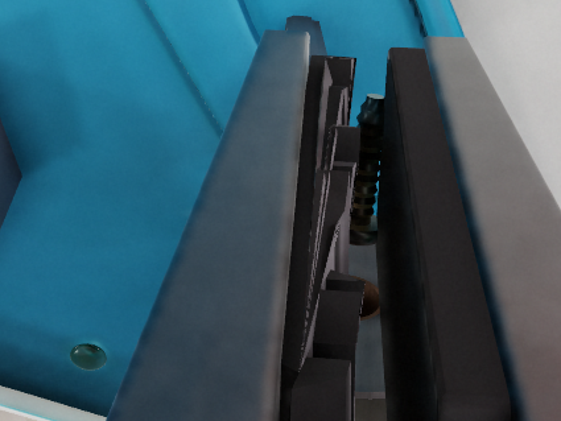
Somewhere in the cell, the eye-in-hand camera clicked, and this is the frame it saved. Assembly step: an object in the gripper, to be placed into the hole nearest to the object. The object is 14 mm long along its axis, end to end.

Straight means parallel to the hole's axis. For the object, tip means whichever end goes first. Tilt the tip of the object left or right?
Left
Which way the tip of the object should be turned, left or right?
It should be turned to the left.
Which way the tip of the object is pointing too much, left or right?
It points too much to the right.
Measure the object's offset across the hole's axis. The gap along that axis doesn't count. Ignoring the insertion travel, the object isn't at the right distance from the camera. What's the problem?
It's too close to the camera.
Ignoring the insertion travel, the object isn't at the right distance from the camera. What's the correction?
Move it farther from the camera.
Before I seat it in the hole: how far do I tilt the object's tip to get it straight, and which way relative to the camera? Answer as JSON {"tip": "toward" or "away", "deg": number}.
{"tip": "away", "deg": 11}
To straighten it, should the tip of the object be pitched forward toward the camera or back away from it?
The tip should be pitched back away from the camera.
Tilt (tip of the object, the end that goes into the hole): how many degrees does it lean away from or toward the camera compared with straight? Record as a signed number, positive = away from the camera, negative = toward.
-11°
